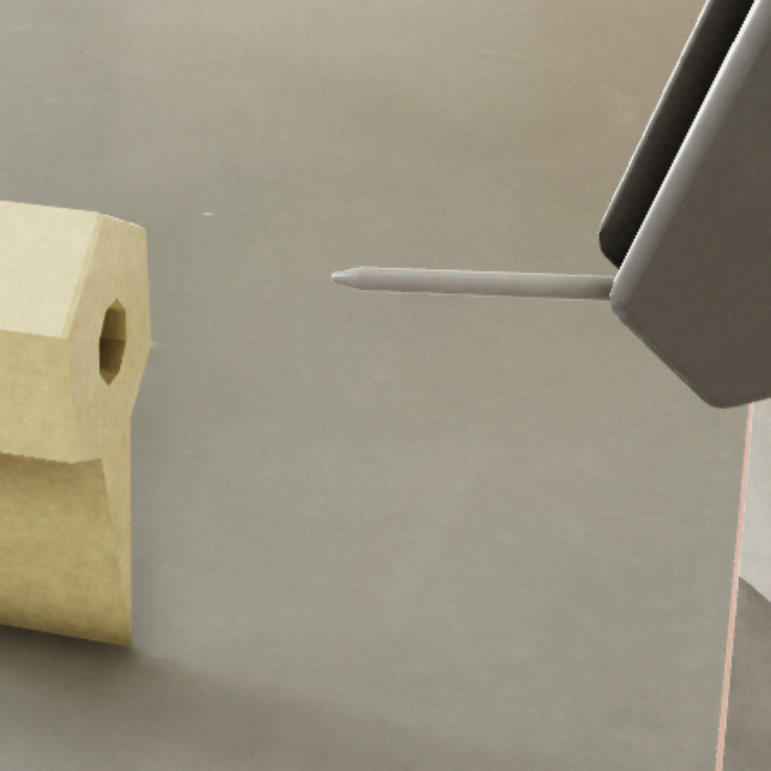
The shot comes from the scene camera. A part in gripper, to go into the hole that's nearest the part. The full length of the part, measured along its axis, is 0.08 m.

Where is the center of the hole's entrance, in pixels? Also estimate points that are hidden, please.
[112, 342]

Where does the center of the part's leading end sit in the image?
[331, 277]

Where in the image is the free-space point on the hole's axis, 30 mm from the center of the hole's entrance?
[420, 384]

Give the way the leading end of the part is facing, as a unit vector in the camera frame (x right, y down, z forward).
[-0.96, -0.10, 0.28]

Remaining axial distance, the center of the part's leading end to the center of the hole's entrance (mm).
20.1 mm

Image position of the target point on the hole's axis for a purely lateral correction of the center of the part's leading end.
[316, 369]

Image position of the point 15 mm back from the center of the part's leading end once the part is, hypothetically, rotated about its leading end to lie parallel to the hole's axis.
[491, 297]

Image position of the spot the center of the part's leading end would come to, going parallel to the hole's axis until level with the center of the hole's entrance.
[127, 252]

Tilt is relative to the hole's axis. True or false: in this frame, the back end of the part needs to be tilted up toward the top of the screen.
False

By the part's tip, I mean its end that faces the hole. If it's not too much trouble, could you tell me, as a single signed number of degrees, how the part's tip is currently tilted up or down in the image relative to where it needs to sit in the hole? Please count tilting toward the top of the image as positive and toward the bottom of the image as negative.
-4.6°

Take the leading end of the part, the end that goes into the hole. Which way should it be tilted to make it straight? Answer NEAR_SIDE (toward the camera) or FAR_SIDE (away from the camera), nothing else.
NEAR_SIDE

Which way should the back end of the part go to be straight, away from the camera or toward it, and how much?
Away from the camera, 3.6 degrees.

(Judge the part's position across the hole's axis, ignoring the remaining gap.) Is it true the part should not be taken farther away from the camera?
Yes

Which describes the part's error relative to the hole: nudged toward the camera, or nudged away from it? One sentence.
It's nudged away from the camera.

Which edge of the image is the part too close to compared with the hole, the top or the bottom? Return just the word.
top
